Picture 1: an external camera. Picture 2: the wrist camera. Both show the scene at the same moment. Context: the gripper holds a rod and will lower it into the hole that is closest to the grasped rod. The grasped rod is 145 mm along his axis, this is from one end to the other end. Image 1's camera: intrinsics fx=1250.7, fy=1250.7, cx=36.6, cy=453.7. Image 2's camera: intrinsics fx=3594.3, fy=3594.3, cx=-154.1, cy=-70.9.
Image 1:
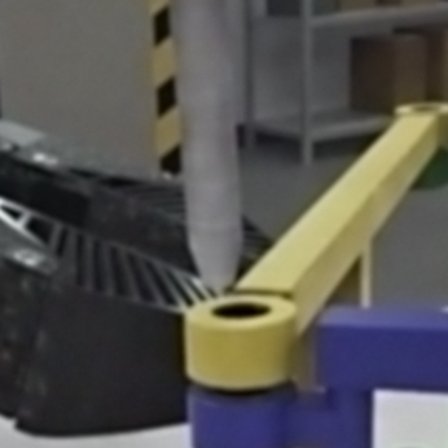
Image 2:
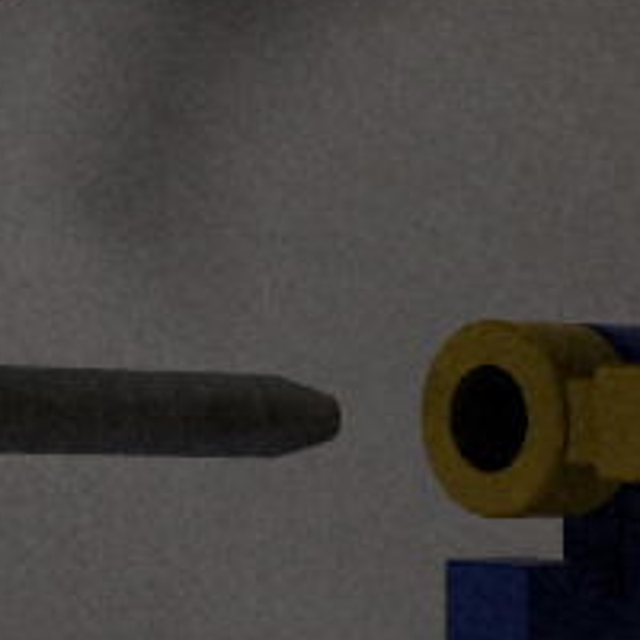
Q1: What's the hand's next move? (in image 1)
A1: Swing the rod's back end 2° right and 5° away from the camera, pivoting on its leading end. Shift the rod 2.6 mm right and 9.6 mm away from the camera. Then guide it straight in.
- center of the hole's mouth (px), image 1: (241, 310)
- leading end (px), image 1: (219, 283)
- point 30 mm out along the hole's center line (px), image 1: (235, 61)
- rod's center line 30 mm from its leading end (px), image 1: (198, 15)
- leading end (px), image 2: (326, 417)
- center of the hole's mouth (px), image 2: (487, 418)
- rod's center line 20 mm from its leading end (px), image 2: (97, 411)
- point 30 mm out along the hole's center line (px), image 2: (166, 418)
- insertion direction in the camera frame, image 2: [0.81, 0.08, 0.58]
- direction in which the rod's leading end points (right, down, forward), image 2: [0.86, 0.09, 0.50]
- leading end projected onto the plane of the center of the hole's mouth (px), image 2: (389, 418)
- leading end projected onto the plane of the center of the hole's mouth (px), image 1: (220, 334)
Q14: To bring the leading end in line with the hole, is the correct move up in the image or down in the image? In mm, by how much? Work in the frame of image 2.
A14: 0.0 mm
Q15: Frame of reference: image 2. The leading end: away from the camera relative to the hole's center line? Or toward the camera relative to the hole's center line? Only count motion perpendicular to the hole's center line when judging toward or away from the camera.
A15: away
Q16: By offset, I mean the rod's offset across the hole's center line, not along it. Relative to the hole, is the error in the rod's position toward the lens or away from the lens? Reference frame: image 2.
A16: Away from the lens
